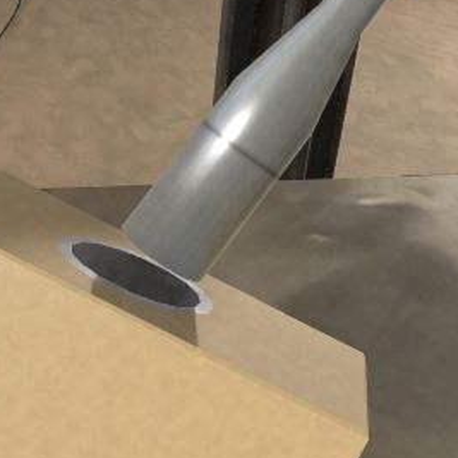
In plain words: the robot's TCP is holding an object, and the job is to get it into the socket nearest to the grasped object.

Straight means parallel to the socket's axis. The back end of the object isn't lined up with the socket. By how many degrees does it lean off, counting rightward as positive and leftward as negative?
+8°

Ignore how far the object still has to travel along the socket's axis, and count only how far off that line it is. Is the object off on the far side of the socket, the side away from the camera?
Yes

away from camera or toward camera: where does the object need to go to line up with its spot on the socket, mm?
toward camera, 3.0 mm

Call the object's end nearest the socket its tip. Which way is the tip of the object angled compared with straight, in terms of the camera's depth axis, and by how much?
Toward the camera, 3°

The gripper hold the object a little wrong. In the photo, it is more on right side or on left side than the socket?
Right side
